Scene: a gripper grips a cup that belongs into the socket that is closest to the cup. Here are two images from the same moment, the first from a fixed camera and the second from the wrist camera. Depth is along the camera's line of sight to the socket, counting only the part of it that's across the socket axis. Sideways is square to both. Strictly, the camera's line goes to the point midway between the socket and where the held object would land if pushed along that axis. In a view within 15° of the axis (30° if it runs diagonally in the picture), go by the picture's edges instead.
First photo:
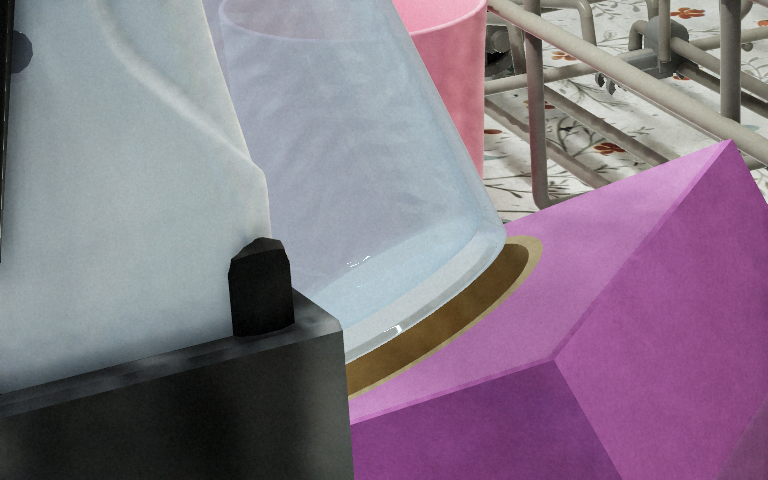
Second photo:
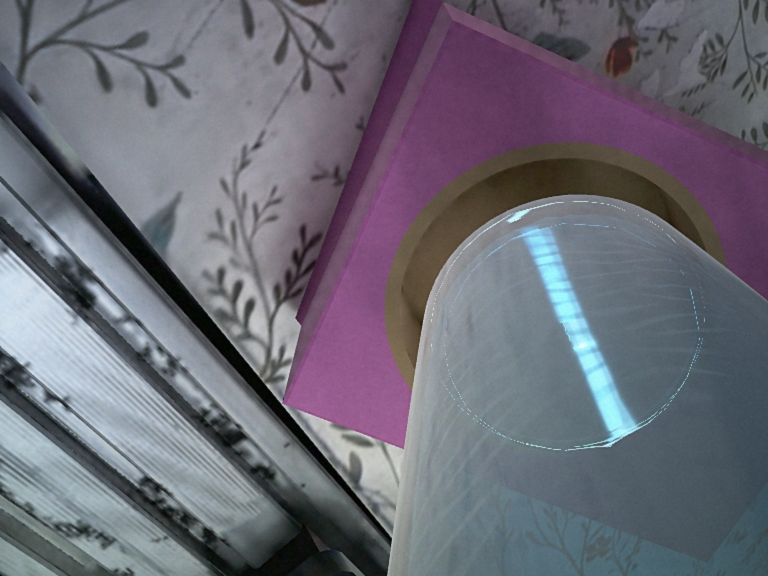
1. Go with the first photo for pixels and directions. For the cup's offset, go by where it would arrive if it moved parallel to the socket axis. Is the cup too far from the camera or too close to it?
Too close to the camera, by 3.4 mm.
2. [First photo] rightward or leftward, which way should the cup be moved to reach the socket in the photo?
leftward
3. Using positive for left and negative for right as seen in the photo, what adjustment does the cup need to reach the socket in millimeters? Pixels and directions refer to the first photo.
+1.1 mm
